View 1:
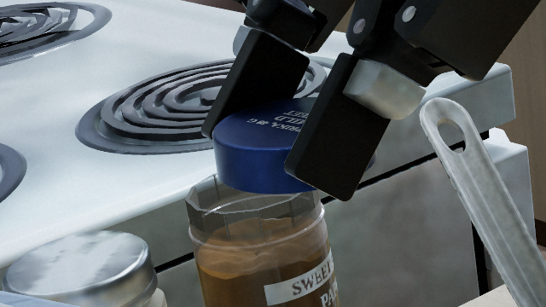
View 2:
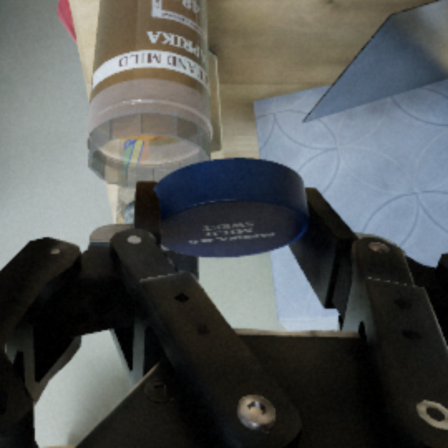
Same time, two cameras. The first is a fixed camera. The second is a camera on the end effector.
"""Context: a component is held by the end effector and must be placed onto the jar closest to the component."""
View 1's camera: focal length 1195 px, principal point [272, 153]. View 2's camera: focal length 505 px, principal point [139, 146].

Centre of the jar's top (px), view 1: [250, 186]
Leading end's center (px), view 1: [296, 163]
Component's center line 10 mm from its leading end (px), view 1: [292, 132]
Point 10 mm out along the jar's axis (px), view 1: [244, 157]
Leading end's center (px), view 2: [226, 194]
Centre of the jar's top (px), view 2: [148, 164]
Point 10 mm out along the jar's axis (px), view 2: [148, 191]
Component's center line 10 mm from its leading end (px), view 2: [229, 223]
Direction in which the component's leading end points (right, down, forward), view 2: [0.00, -0.85, 0.52]
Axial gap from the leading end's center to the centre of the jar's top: 12.6 mm
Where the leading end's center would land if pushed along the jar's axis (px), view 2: [223, 160]
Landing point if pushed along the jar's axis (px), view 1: [303, 201]

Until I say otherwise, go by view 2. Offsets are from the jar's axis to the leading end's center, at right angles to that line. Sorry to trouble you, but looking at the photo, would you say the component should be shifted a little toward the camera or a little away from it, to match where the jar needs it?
away

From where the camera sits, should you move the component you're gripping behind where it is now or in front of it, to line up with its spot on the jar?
Behind

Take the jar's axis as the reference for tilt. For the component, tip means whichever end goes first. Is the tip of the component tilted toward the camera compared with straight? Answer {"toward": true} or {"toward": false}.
{"toward": false}
